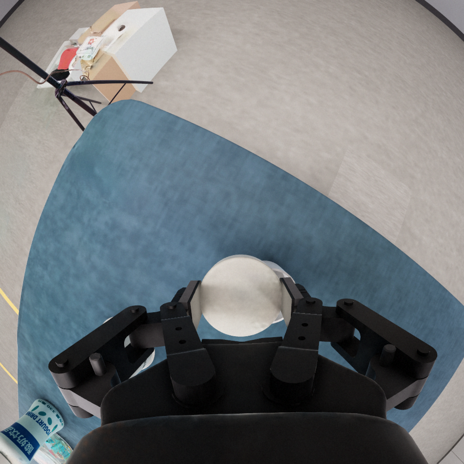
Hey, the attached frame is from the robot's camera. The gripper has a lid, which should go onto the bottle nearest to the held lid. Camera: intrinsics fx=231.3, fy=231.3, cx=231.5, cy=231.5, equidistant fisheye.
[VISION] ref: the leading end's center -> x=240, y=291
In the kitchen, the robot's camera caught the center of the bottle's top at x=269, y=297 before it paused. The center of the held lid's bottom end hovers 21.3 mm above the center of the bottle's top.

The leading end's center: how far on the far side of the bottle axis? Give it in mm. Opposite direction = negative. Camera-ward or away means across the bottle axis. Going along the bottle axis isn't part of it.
-18
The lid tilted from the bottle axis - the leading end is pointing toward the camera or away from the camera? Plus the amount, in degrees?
Toward, 1°
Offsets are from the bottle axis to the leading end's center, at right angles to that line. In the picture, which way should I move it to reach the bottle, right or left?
right
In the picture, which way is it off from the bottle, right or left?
left
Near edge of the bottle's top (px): x=260, y=269
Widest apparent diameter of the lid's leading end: 74 px
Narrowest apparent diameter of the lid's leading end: 70 px
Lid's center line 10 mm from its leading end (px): x=240, y=295
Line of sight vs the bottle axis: 19°
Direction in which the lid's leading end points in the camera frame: [0.03, -0.03, 1.00]
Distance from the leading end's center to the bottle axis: 26 mm
